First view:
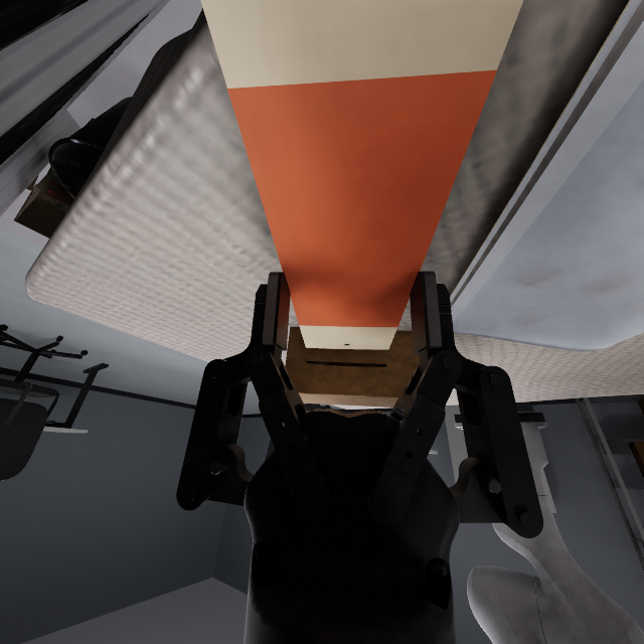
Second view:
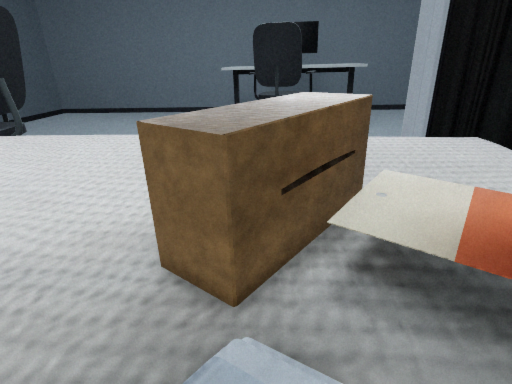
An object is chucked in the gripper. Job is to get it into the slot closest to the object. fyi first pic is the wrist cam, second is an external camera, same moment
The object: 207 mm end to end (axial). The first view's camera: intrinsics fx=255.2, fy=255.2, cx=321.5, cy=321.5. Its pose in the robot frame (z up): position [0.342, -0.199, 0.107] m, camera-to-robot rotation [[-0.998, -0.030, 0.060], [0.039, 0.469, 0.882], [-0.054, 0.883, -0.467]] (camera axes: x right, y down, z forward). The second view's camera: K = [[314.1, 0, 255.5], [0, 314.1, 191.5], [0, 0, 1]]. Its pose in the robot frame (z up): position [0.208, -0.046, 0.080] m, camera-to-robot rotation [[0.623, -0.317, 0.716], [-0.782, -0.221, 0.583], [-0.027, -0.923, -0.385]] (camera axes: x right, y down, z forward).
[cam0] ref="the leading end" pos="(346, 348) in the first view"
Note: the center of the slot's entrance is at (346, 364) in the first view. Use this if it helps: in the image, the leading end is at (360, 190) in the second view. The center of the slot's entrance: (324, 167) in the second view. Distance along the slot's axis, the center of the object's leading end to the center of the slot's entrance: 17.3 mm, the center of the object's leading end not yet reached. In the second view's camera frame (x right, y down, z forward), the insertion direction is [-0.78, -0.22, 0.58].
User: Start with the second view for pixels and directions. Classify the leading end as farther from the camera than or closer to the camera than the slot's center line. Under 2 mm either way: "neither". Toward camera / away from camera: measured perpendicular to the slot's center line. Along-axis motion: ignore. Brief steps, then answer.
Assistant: The second view: leading end at (360, 190), slot at (324, 167)
The first view: leading end at (346, 348), slot at (346, 364)
Let g be the gap along the axis, d the offset away from the second view's camera, and s the offset downward in the second view
s ≈ 7.0 mm
In the second view it looks 17.0 mm out along the axis: 0.91 g + 0.42 d - 0.01 s = 17.0
In the first view it looks -1.2 mm across the axis (right is positive): -0.97 d + 0.25 s = -1.2
Solving: g = 17.4 mm, d = 3.0 mm
=> Farther

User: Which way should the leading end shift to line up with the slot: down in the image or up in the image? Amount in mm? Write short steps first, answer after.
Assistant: Leading end at (360, 190), slot at (324, 167)
Gap along the axis ≈ 17.3 mm
Pushed straight in, it lands at (324, 182)
Its miss has a component of 15.3 px down in the image
Scale that way ≈ 2.2 px/mm
Offset = 15.3 / 2.2 = 7.0 mm
=> Up, 7.0 mm

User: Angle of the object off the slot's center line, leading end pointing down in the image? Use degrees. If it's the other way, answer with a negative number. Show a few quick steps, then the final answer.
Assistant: Leading end at (360, 190)
50 mm back along its center line: (504, 225)
If it were straight, that would be at (505, 223)
The difference has a component of 2.9 px down in the image
At about 2.95 px/mm, that's 2.9 / 2.95 = 1.0 mm
Its rear end leans asin(1.0 / 50) = 1° that way, so its leading end points up in the image
=> -1
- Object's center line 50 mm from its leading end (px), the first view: (347, 317)
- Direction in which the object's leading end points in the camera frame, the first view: [0.07, 0.50, 0.86]
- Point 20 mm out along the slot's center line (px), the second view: (368, 175)
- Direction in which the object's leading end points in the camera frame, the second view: [-0.80, -0.24, 0.55]
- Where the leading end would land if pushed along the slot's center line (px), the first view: (345, 356)

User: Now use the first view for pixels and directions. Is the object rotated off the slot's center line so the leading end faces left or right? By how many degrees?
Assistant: Right, 2 degrees

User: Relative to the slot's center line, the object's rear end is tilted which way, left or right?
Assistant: Left
